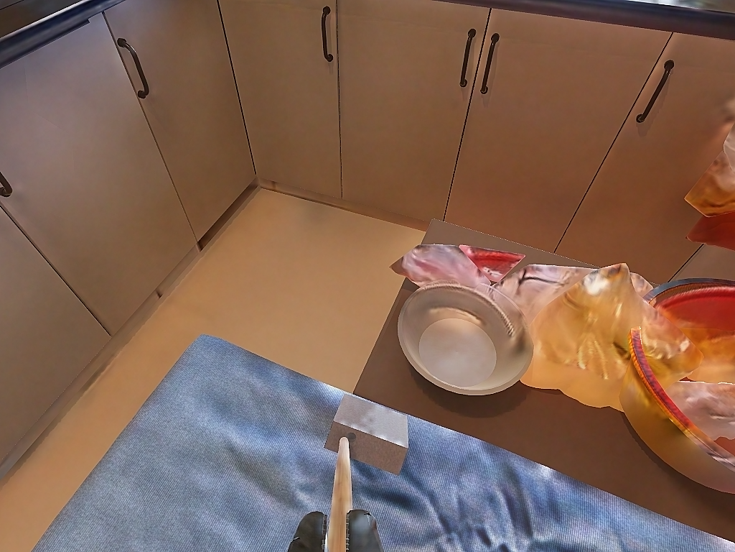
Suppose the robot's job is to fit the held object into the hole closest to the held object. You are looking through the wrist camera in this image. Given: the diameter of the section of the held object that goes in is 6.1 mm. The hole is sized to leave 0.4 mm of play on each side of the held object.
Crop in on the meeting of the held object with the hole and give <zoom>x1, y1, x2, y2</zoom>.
<zoom>290, 410, 390, 510</zoom>
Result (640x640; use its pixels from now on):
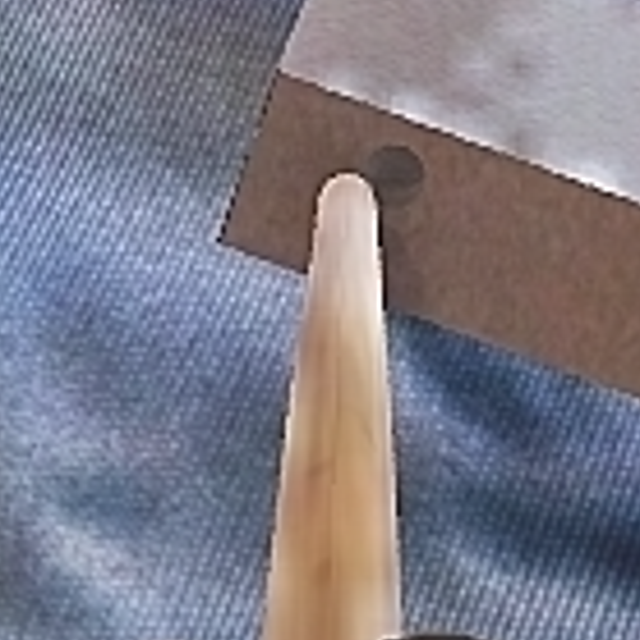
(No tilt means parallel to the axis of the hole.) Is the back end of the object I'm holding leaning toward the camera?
Yes.
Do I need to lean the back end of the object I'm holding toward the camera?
No.
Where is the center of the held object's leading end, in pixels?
(346, 201)
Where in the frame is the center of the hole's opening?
(393, 176)
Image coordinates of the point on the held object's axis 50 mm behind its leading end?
(344, 291)
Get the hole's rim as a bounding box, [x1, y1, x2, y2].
[361, 144, 426, 208]
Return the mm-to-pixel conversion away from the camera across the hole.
9.2
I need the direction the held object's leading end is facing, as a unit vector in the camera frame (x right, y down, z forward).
[-0.05, 0.22, 0.98]
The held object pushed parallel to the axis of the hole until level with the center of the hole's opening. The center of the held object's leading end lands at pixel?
(355, 173)
